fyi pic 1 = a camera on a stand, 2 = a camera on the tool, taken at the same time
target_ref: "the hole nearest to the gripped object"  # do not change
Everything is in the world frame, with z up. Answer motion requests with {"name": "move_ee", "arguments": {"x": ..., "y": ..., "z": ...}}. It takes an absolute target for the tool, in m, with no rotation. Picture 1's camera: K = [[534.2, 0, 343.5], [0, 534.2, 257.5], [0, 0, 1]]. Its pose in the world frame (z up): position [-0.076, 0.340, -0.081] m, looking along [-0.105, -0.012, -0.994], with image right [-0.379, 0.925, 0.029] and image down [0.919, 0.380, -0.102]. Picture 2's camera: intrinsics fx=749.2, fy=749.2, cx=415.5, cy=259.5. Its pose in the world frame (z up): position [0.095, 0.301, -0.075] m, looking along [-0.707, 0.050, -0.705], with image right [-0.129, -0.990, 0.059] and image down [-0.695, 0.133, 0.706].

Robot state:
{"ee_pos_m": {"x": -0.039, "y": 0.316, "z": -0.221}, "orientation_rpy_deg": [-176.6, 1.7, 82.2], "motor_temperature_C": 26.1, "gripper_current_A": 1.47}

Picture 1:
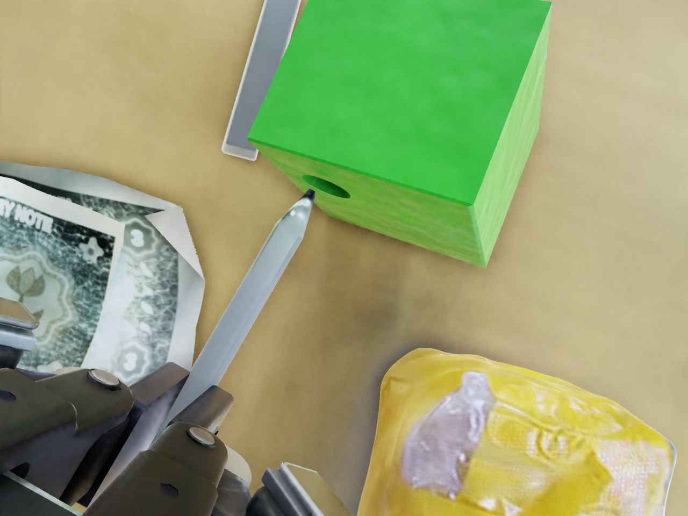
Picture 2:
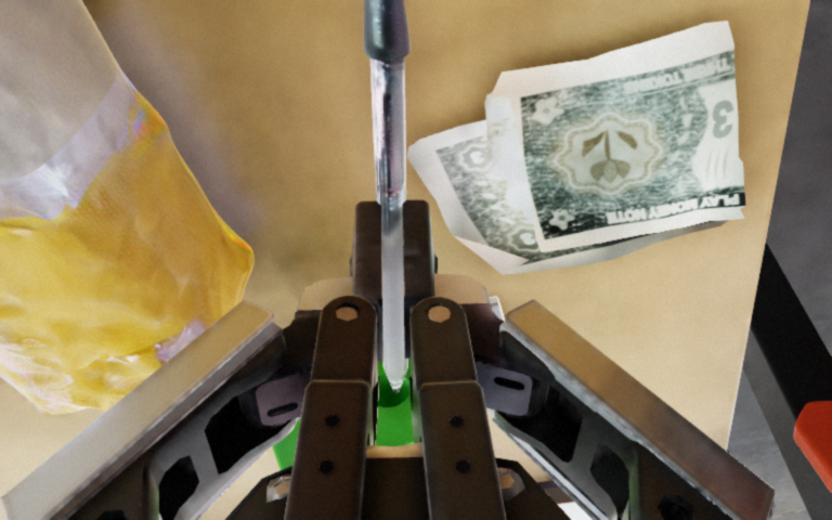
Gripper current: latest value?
1.47 A

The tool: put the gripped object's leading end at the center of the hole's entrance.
{"name": "move_ee", "arguments": {"x": -0.042, "y": 0.319, "z": -0.224}}
